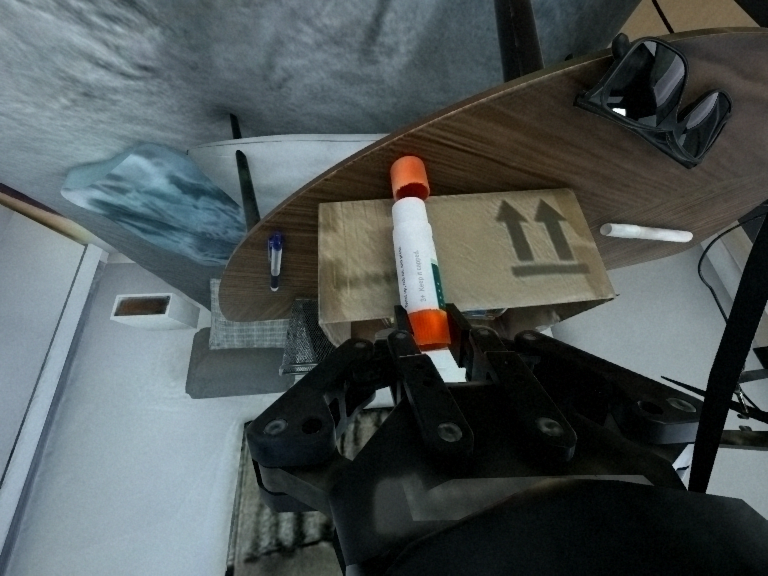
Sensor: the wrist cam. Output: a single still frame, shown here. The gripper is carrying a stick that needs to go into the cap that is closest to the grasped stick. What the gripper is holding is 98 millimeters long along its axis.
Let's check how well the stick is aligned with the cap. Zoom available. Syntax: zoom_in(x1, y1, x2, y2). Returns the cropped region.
zoom_in(310, 160, 480, 330)
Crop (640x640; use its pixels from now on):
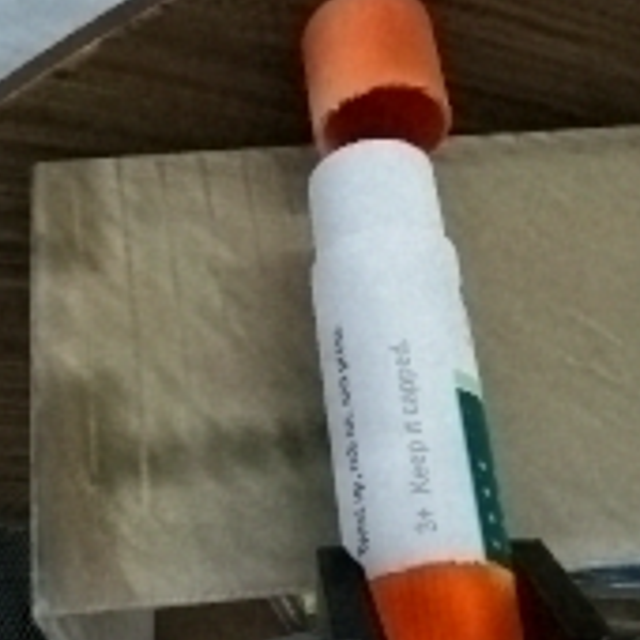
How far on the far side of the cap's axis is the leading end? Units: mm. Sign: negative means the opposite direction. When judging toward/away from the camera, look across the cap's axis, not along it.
-1
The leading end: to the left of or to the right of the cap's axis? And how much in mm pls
left, 4 mm
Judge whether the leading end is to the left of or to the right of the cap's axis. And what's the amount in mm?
left, 4 mm
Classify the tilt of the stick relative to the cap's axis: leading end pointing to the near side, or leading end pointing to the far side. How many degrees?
far side, 1 degree
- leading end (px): (370, 182)
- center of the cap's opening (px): (382, 132)
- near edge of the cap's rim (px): (375, 89)
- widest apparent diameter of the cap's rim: 127 px
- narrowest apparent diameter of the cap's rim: 82 px
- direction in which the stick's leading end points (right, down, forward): [-0.09, -0.92, 0.38]
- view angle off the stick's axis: 52 degrees
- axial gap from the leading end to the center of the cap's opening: 12 mm
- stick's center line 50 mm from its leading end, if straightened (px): (410, 421)
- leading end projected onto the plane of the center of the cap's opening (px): (362, 133)
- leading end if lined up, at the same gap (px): (391, 181)
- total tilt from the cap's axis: 1 degree
